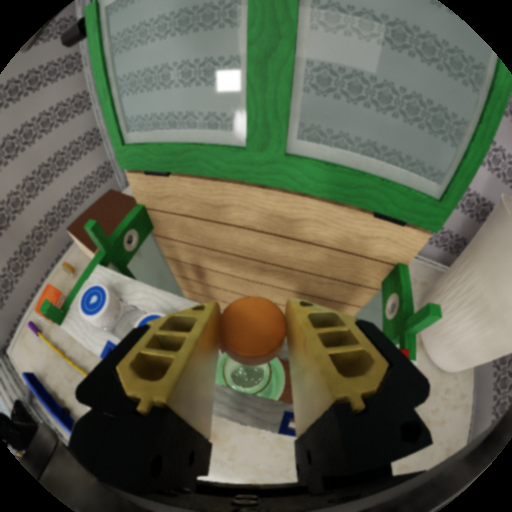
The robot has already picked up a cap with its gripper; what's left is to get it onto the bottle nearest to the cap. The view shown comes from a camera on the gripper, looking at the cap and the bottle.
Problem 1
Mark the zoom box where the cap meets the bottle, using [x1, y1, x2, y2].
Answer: [200, 280, 330, 410]
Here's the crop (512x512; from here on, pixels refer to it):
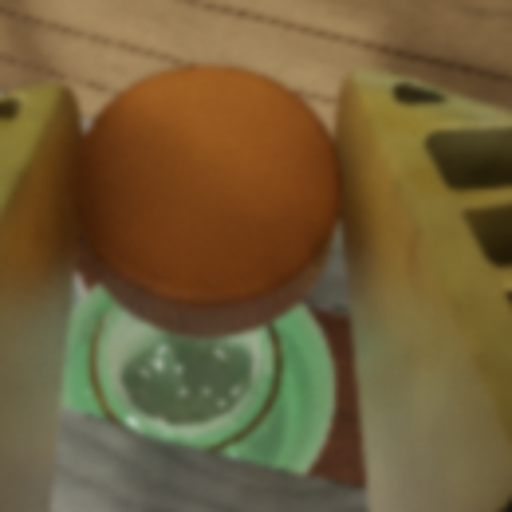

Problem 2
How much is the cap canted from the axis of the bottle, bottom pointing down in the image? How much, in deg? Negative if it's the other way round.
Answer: 7

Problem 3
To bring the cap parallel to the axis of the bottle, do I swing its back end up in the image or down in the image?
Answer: Down

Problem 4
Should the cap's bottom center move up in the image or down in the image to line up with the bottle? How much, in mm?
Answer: Down, 13 mm

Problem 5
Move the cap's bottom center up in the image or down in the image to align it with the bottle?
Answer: Down

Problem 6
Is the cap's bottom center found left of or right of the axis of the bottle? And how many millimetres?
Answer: Right, 3 mm

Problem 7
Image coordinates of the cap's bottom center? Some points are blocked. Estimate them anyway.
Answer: (208, 219)

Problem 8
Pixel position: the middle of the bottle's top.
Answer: (183, 352)

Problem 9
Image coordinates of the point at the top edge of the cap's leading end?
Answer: (208, 112)

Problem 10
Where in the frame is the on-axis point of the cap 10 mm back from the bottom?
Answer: (207, 183)

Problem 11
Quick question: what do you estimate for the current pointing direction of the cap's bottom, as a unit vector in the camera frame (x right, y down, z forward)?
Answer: [0.00, 0.70, 0.71]

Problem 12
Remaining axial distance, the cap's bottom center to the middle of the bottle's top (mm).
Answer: Unclear when looking along the axis: probably 21 to 35 mm. A look from the side would settle it.

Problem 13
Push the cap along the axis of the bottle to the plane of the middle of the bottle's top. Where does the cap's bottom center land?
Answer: (206, 267)

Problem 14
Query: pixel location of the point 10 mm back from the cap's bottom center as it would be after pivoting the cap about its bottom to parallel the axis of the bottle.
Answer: (209, 193)
